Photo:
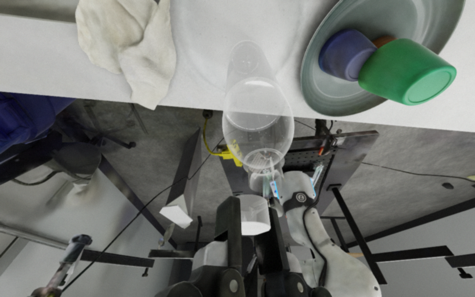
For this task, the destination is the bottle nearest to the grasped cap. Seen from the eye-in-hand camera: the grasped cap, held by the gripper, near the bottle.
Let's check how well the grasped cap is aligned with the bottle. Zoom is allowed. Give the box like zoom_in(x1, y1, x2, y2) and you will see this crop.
zoom_in(180, 100, 320, 240)
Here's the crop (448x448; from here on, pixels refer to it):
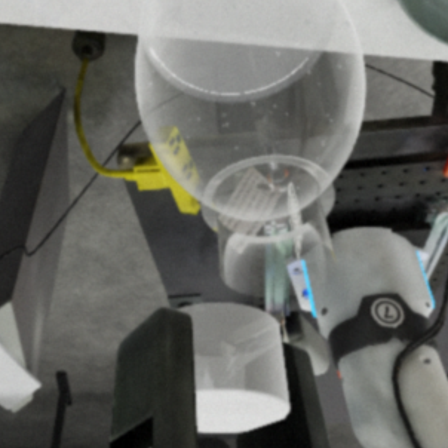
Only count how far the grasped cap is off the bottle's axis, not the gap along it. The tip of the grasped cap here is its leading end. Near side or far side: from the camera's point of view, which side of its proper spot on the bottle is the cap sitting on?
Far side
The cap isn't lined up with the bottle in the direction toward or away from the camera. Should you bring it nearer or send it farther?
Nearer
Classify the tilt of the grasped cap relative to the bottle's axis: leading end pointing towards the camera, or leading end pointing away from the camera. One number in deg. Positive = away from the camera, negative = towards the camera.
1
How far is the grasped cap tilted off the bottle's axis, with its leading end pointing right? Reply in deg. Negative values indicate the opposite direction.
2
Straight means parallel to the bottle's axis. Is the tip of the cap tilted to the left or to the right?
The tip is tilted to the right.
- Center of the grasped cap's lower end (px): (216, 332)
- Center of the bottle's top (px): (267, 207)
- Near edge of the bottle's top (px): (266, 162)
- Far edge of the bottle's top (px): (268, 244)
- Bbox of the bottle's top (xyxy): [202, 162, 335, 244]
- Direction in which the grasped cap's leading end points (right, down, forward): [0.02, -0.72, 0.70]
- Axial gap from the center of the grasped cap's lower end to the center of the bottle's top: 24.4 mm
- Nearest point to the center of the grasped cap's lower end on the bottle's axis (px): (283, 298)
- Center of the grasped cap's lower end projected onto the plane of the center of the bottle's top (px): (211, 244)
